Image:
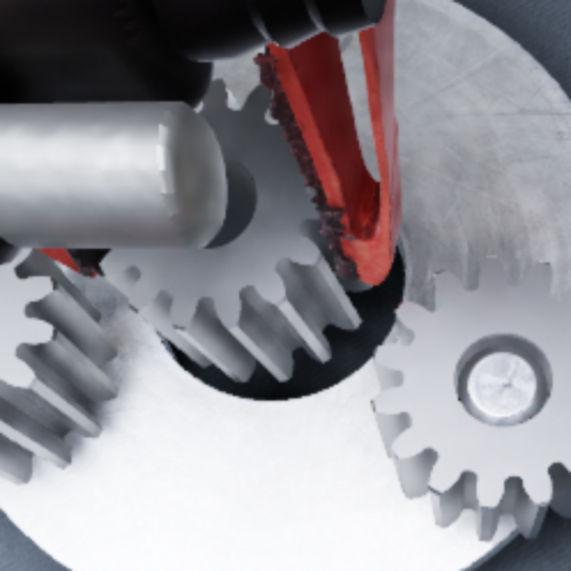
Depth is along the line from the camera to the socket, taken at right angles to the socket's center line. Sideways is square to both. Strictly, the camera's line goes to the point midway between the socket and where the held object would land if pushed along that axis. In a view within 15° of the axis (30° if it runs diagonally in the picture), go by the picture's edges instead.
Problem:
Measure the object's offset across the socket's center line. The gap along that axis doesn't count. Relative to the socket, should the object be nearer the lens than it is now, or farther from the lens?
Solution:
Farther
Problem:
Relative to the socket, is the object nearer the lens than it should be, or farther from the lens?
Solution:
Nearer
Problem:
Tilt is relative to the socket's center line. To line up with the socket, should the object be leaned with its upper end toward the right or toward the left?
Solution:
Its upper end should be leaned toward the right.
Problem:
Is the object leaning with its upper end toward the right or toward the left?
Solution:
Its upper end is leaning toward the left.
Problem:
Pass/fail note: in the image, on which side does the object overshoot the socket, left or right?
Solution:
Left
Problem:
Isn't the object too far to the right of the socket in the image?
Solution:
No
